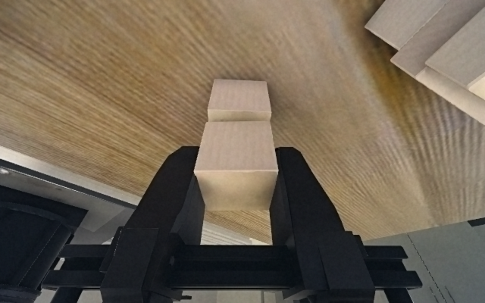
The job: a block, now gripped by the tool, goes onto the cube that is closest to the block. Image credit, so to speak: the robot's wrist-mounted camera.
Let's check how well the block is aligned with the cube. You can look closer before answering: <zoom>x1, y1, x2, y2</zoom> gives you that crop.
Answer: <zoom>150, 70, 290, 210</zoom>
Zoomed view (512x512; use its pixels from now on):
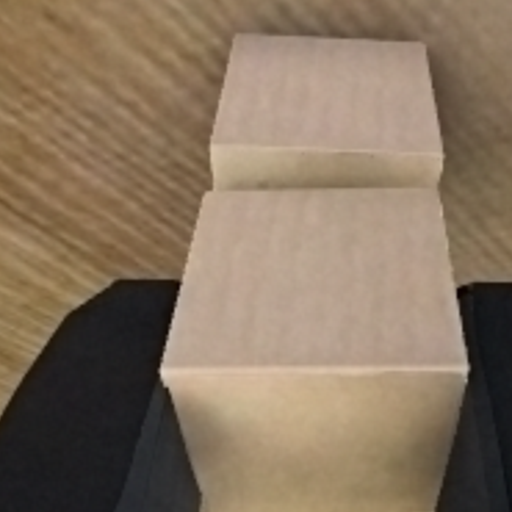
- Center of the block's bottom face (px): [324, 269]
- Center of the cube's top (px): [324, 238]
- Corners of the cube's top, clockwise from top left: [207, 144], [447, 154], [416, 312], [226, 305]
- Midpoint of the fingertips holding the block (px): [321, 331]
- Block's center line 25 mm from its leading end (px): [321, 423]
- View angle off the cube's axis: 43 degrees
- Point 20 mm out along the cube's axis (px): [320, 350]
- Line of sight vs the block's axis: 44 degrees
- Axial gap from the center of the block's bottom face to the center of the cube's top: 4.3 mm
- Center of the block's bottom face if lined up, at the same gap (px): [323, 259]
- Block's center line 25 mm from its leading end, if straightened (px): [319, 425]
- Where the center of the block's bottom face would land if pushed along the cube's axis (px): [325, 248]
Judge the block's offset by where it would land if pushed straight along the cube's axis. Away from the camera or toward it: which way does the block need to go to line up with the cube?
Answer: toward
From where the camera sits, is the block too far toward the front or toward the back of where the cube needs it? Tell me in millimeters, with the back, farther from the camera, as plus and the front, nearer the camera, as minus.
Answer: +1.8 mm
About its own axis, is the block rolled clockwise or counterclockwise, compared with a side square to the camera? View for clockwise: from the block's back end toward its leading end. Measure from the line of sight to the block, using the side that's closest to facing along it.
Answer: Counterclockwise
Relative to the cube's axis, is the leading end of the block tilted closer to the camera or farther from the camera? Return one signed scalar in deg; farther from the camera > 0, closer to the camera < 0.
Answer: 1
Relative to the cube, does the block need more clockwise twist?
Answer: Yes.
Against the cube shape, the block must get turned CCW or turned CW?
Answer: CW
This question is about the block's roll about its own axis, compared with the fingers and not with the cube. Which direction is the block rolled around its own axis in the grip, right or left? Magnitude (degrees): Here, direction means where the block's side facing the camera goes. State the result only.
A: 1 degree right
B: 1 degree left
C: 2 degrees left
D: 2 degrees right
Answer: C
